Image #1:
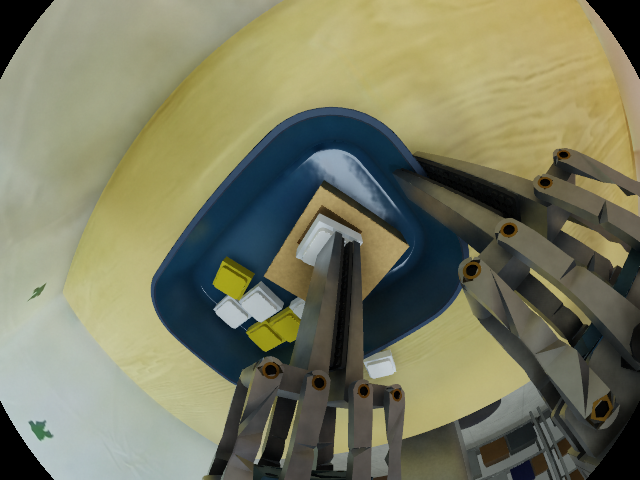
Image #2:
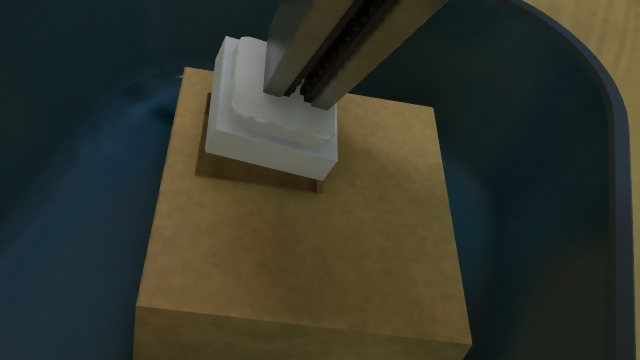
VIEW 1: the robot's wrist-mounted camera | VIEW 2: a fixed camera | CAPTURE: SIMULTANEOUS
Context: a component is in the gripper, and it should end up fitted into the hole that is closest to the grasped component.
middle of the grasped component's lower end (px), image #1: (328, 241)
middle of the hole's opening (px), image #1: (329, 237)
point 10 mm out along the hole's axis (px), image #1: (328, 242)
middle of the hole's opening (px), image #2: (262, 140)
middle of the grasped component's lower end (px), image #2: (267, 119)
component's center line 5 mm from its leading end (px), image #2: (274, 107)
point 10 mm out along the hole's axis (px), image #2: (268, 112)
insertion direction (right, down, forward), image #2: [-0.21, 0.69, 0.70]
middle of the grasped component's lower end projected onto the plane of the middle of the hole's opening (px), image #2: (263, 140)
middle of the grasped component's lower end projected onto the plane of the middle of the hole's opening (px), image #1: (329, 237)
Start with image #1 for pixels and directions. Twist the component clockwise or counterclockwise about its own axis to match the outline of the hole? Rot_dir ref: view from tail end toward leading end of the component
clockwise
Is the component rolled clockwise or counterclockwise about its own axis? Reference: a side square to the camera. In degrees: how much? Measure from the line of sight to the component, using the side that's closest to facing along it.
32.3° clockwise
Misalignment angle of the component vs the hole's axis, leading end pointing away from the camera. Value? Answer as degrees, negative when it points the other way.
-12.2
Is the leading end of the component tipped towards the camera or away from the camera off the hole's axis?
towards
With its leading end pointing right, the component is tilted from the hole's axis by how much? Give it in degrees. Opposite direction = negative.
-6.9
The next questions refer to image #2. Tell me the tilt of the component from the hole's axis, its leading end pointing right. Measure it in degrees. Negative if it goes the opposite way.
-11.9
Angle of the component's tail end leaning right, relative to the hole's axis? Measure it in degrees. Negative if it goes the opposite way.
+11.9
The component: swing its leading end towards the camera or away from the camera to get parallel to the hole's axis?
towards
